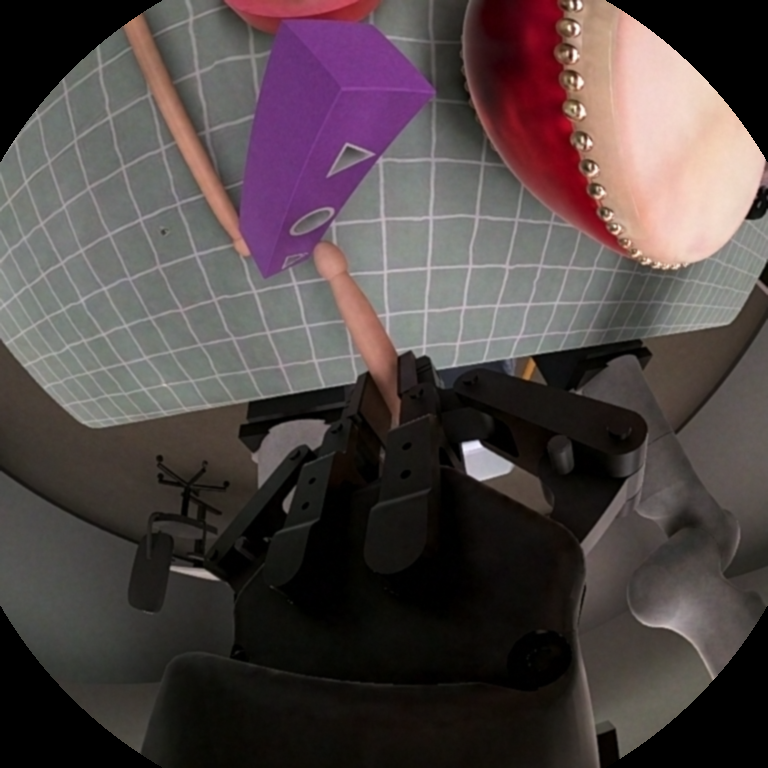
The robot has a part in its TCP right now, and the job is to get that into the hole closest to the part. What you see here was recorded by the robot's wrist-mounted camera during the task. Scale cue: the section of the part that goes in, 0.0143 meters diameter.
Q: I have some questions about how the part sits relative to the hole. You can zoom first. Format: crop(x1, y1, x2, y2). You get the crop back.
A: crop(280, 190, 420, 330)
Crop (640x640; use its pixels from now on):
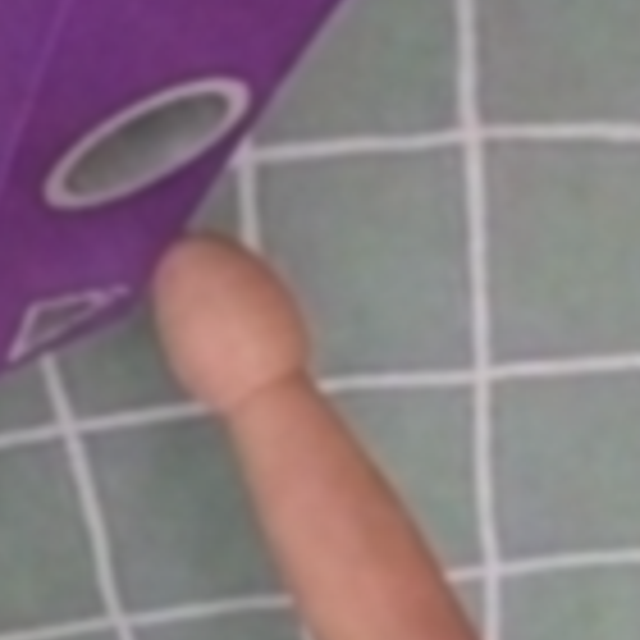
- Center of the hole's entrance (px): (147, 144)
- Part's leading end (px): (185, 241)
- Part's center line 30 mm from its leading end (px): (315, 488)
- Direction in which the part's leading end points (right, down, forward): [-0.46, -0.88, -0.14]
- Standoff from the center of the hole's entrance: 8.6 mm
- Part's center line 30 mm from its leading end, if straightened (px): (322, 489)
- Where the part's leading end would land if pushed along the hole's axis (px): (147, 175)
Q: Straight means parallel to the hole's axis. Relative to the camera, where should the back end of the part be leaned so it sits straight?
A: Away from the camera
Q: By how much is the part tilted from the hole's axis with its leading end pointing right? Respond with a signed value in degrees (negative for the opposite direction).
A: 1
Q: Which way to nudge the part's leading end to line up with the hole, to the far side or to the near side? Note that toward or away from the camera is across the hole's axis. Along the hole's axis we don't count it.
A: Near side
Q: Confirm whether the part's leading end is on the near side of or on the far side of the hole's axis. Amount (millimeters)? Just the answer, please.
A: Far side, 8.5 mm
